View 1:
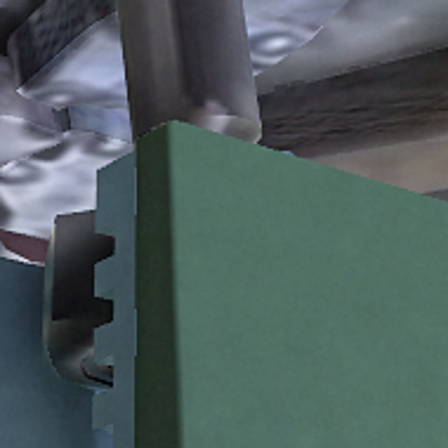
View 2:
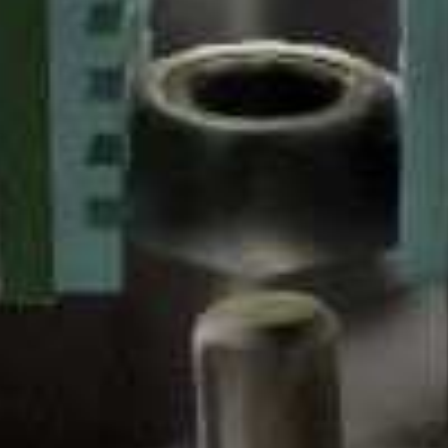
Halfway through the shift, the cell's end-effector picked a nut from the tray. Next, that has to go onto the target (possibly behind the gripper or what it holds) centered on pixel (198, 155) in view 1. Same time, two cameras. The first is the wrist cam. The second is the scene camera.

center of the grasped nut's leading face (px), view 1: [174, 246]
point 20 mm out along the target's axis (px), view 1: [235, 438]
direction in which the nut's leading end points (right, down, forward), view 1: [0.00, -0.91, 0.42]
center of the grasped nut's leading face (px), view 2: [263, 215]
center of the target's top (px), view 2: [265, 308]
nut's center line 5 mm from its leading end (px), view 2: [263, 139]
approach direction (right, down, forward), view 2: [0.02, 0.95, 0.30]
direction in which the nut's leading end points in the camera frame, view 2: [-0.04, 0.91, 0.41]
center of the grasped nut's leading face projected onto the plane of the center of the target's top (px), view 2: [269, 322]
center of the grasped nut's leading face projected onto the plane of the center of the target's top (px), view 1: [162, 151]
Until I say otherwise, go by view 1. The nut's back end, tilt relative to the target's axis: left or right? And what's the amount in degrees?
7 degrees left
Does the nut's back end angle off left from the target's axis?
yes
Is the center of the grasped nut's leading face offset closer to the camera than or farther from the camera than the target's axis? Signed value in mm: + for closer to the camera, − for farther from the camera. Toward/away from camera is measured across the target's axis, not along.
2
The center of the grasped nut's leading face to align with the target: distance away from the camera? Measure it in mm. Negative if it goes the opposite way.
2
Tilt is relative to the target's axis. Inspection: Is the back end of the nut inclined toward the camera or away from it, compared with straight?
The back end is inclined 2° toward the camera.
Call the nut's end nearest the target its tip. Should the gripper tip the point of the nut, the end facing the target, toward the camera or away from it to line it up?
Toward the camera
